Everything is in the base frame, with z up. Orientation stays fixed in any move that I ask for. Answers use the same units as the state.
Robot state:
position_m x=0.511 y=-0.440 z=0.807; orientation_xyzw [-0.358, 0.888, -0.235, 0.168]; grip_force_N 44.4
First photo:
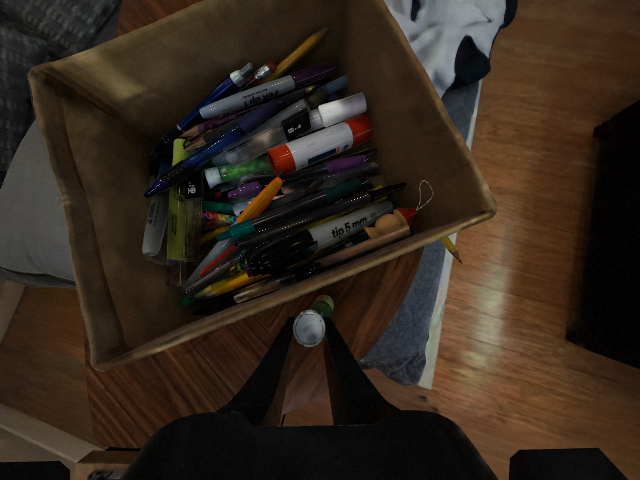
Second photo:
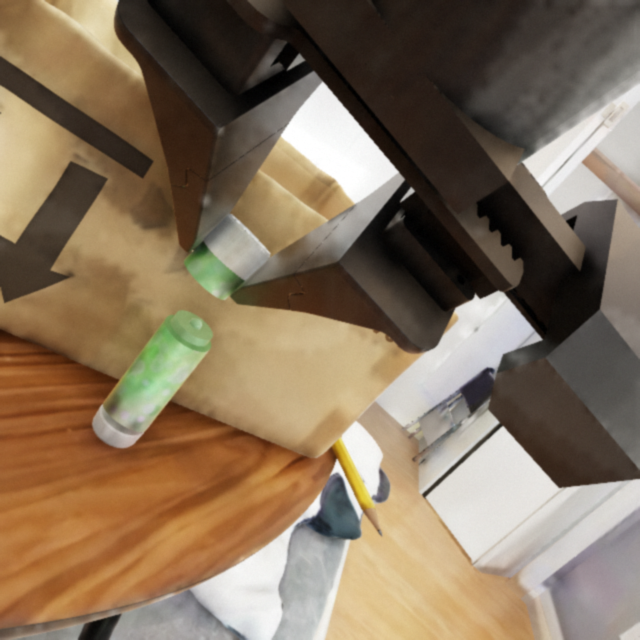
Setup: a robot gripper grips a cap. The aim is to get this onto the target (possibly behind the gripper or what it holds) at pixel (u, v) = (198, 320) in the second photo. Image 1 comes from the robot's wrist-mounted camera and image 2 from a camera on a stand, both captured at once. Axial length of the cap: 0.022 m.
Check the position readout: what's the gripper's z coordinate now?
0.807
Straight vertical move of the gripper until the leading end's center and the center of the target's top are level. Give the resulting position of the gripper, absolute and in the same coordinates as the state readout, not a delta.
x=0.511 y=-0.440 z=0.792
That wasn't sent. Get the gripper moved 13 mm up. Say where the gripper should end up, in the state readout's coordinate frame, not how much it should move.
x=0.511 y=-0.440 z=0.820
